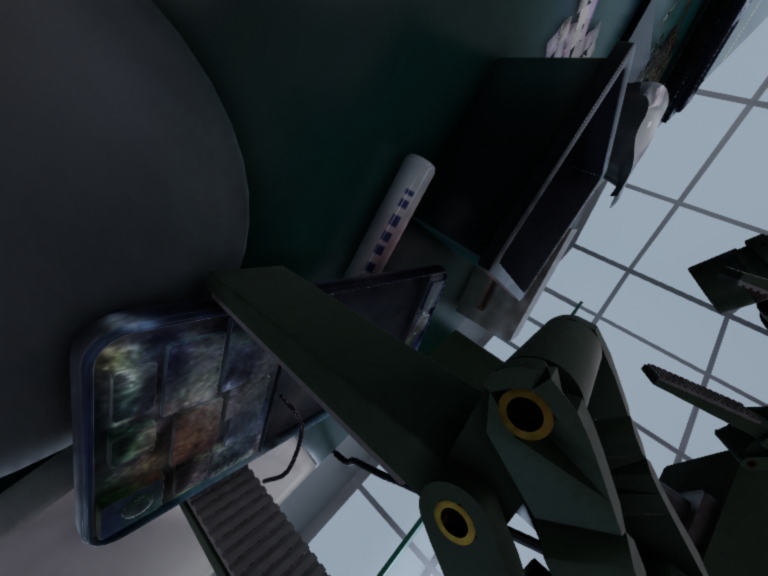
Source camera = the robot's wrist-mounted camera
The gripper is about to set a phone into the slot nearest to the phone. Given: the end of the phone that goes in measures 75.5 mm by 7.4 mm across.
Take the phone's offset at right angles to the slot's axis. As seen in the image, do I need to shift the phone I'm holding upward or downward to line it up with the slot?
upward

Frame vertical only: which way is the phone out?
Toward the bottom

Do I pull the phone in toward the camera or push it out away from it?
Pull it in toward the camera, 6.9 mm.

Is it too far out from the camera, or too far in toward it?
Too far out from the camera, 6.9 mm.
